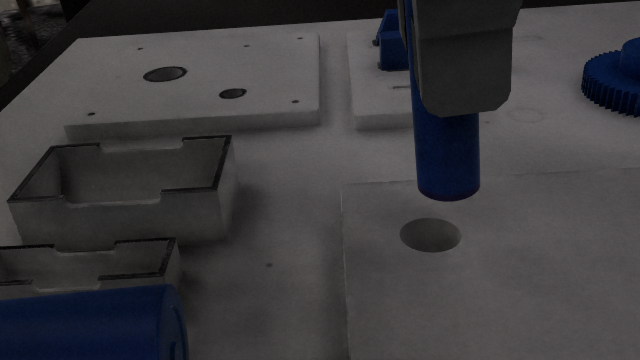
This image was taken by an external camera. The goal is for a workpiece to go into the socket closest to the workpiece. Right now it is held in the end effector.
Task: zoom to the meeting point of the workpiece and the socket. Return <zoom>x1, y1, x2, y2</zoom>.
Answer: <zoom>360, 80, 600, 320</zoom>
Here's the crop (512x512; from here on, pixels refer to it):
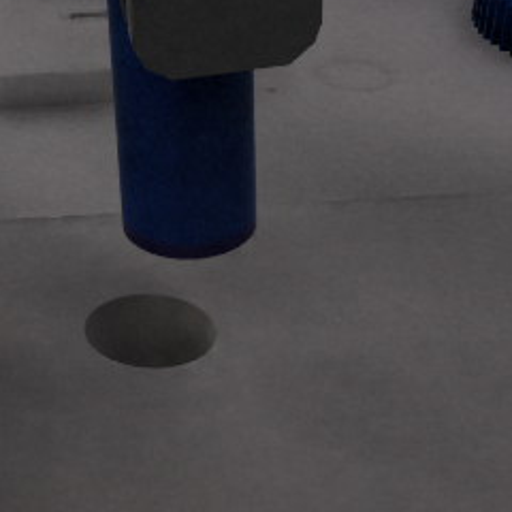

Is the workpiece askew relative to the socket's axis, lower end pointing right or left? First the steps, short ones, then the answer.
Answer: Lower end at (189, 226)
10 mm back along its center line: (186, 154)
If it were straight, that would be at (191, 153)
The difference has a component of 5.8 px left
At about 8.67 px/mm, that's 5.8 / 8.67 = 0.7 mm
Its tail end leans asin(0.7 / 10) = 4° that way, so its lower end points right
Answer: right

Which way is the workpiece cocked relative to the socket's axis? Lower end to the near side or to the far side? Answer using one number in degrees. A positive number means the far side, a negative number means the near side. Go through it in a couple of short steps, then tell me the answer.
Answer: Lower end at (189, 226)
10 mm back along its center line: (186, 154)
If it were straight, that would be at (191, 153)
The difference has a component of 0.8 px to the near side
At about 3.94 px/mm, that's 0.8 / 3.94 = 0.2 mm
Its tail end leans asin(0.2 / 10) = 1° that way, so its lower end points to the far side
Answer: +1

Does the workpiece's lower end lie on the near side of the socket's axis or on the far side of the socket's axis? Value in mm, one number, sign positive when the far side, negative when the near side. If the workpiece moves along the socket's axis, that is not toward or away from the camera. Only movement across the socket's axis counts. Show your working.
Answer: Lower end at (189, 226), socket at (150, 328)
Gap along the axis ≈ 18.8 mm
Pushed straight in, it lands at (184, 352)
Its miss has a component of 22.4 px to the near side
Scale that way ≈ 4.46 px/mm
Offset = 22.4 / 4.46 = 5.0 mm
Answer: -5.0
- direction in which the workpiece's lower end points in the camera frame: [0.14, 0.86, 0.50]
